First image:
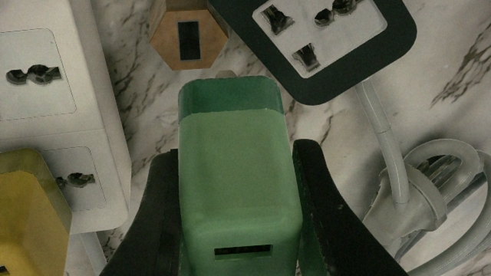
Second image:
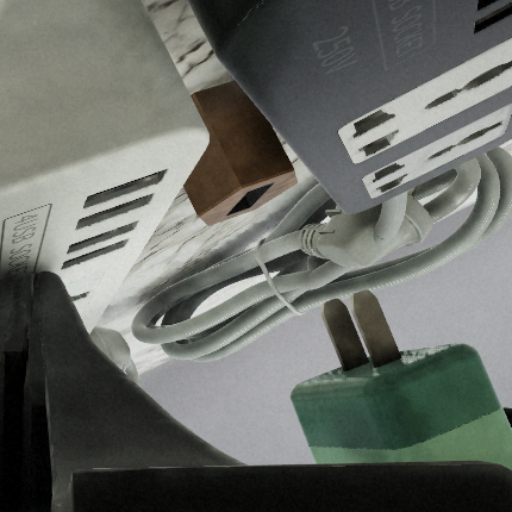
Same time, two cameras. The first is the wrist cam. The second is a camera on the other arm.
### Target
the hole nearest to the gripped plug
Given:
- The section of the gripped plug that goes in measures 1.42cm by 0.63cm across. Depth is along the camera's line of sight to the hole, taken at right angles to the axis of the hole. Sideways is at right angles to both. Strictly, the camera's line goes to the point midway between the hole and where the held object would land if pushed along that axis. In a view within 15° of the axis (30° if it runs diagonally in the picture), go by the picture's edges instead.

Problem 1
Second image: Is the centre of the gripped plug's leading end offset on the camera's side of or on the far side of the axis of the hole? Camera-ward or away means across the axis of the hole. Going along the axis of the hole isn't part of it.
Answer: Far side

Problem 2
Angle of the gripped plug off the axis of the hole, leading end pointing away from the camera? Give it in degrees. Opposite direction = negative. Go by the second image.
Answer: -5.8

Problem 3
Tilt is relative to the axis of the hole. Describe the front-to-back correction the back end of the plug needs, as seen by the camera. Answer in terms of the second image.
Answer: Leaning toward the camera

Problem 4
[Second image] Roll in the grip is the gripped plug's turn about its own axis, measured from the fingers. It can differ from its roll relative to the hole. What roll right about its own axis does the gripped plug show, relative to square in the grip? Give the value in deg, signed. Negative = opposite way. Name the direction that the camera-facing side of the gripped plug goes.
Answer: 1.2

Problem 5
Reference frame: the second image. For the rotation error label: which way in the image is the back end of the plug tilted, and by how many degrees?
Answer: Left, 5.1°

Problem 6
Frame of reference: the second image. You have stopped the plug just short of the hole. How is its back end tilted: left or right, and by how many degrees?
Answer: Left, 5.1°

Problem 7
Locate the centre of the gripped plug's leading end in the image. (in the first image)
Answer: (225, 87)

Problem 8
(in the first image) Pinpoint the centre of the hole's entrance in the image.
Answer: (189, 41)

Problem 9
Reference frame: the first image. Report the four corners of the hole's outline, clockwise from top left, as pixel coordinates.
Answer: (177, 22), (198, 21), (200, 59), (180, 60)

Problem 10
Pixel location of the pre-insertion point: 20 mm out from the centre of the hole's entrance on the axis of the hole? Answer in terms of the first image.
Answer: (191, 75)

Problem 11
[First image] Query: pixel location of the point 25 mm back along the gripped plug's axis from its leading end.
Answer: (231, 150)

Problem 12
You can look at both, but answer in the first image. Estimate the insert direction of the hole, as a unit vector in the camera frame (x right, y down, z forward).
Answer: [-0.11, -0.65, 0.75]

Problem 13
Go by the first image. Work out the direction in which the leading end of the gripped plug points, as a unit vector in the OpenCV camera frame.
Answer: [-0.09, -0.75, 0.66]

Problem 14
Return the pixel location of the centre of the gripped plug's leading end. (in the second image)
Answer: (343, 296)

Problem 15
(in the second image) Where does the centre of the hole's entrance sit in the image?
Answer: (249, 199)

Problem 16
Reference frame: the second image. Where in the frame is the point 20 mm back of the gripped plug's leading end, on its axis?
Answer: (379, 382)

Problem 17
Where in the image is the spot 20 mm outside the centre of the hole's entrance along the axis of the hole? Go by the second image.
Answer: (289, 278)

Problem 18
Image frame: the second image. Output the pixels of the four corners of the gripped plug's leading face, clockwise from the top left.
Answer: (318, 304), (337, 297), (371, 287), (350, 294)

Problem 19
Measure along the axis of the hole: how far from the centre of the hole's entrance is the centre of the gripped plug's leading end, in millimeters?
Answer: 28.1 mm

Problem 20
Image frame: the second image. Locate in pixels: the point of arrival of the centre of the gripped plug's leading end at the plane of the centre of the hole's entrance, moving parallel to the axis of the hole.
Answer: (286, 186)

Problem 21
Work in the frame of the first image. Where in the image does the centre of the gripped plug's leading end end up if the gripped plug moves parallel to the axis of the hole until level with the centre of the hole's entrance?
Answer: (218, 38)

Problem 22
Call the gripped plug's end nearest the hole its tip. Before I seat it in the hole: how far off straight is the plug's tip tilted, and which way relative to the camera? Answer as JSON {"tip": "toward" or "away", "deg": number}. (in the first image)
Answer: {"tip": "toward", "deg": 7.5}

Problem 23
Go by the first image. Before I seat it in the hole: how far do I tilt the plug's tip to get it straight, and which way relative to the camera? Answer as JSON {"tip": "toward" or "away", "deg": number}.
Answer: {"tip": "away", "deg": 7.5}

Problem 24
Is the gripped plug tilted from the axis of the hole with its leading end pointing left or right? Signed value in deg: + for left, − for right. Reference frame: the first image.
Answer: -1.9

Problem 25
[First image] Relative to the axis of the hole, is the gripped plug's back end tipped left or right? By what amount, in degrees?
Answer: 1.9 deg left
